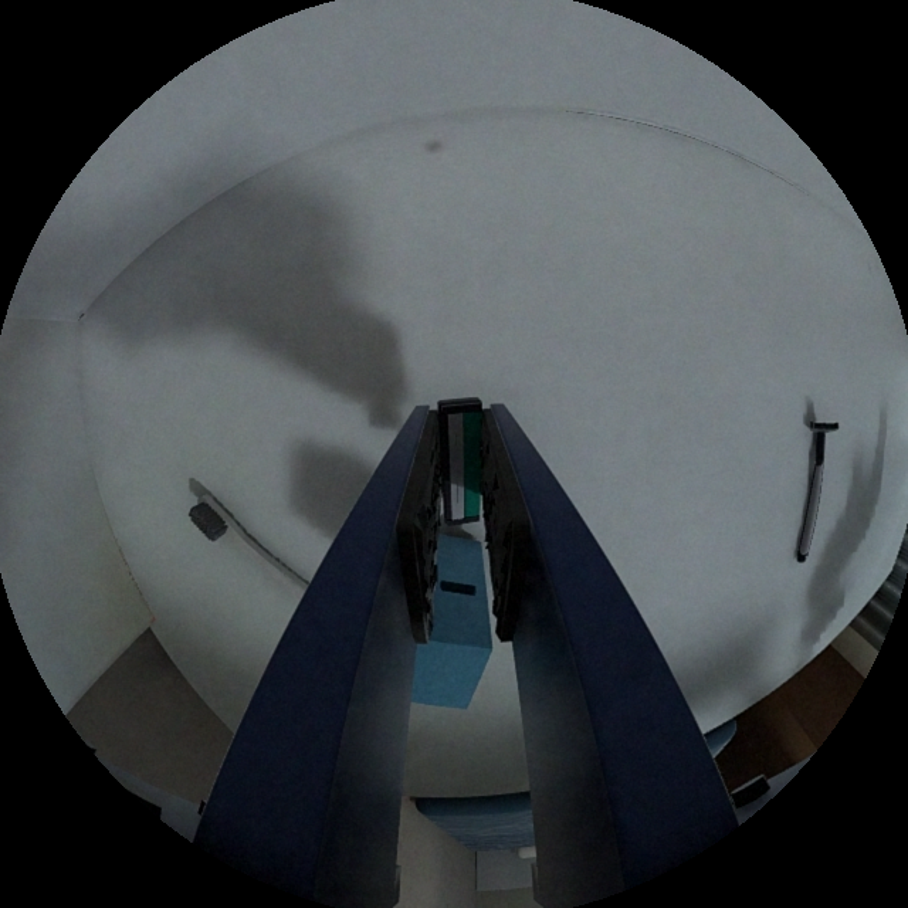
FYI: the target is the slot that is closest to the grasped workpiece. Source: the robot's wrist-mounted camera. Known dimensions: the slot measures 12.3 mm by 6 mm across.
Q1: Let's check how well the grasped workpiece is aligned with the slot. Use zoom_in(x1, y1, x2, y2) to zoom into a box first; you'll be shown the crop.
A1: zoom_in(260, 360, 550, 650)
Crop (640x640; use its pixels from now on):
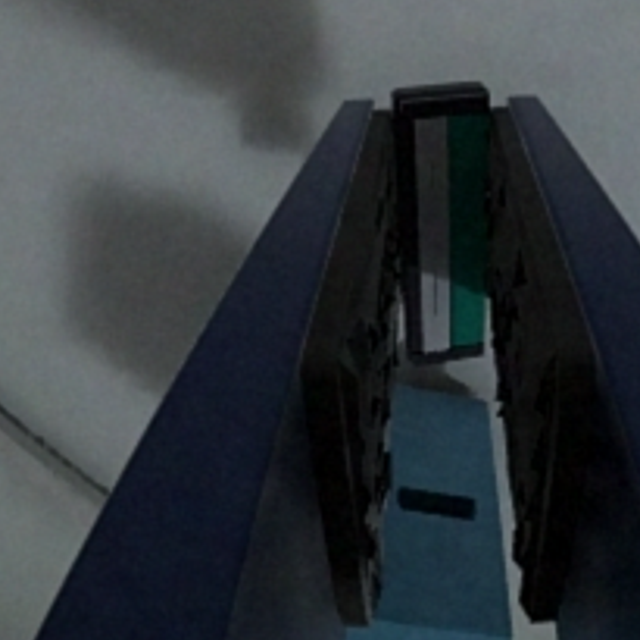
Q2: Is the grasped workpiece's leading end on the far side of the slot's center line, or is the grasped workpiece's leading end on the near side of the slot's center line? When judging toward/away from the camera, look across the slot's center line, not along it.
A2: Far side
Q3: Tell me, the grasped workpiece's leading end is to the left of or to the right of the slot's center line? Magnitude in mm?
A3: Left, 3.8 mm
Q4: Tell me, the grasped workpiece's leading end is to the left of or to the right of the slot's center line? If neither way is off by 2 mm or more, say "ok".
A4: Left
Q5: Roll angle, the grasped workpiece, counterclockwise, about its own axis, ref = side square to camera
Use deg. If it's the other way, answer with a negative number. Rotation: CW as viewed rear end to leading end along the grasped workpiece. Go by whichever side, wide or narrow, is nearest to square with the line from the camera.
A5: 12.0
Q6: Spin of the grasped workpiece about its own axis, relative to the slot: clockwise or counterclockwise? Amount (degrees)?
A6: Counterclockwise, 14.0°
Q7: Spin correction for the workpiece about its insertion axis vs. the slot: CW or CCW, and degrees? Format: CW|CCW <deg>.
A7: CW 14.0
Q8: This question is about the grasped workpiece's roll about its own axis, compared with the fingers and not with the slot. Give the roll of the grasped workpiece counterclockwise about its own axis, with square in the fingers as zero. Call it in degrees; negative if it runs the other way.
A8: 11.7
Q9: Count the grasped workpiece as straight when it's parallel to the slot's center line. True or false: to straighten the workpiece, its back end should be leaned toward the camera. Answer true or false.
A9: false
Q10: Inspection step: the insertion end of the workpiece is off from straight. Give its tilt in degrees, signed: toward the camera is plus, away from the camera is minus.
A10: -18.0°
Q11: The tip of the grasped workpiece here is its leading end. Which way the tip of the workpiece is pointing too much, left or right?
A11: It points too much to the right.
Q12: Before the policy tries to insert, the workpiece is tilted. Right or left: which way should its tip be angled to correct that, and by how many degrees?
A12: Left, 9.5 degrees
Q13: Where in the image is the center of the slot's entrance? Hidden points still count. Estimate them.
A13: (436,503)
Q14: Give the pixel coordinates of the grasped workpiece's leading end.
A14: (445,353)
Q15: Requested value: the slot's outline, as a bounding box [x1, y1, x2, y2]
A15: [396, 486, 476, 520]
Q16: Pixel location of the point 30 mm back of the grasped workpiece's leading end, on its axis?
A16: (442,156)
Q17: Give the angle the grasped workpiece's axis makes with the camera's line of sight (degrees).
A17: 48.7°
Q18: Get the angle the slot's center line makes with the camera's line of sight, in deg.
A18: 53.8°
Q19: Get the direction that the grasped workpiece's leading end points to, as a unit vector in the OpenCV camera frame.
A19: [0.03, 0.87, 0.49]
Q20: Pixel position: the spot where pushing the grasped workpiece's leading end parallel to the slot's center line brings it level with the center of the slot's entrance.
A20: (413,492)
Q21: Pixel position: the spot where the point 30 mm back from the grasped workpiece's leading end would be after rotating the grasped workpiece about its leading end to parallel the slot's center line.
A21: (490,140)
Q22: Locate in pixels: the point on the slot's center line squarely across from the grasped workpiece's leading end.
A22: (471,363)
